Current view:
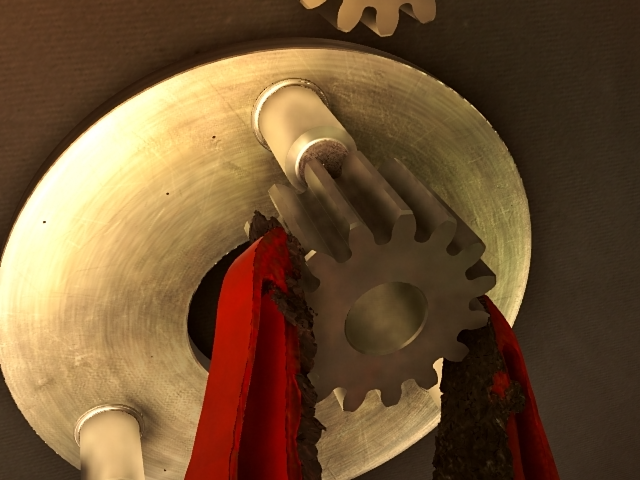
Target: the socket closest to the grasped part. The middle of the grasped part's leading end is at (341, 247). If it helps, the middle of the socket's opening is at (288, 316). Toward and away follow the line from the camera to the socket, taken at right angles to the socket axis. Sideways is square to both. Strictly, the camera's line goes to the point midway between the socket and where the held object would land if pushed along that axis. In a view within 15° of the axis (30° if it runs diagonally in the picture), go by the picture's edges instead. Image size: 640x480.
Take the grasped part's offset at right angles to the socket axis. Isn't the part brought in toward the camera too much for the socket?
Yes
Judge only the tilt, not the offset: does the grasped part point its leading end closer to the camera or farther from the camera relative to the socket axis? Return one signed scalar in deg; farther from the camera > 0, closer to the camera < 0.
0
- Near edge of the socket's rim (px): (247, 241)
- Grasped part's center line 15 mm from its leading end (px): (366, 287)
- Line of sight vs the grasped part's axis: 36°
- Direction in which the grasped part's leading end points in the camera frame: [-0.29, -0.49, 0.82]
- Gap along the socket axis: 25.8 mm
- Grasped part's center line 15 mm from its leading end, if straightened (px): (365, 288)
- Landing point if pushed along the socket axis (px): (306, 191)
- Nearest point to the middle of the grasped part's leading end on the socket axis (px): (316, 383)
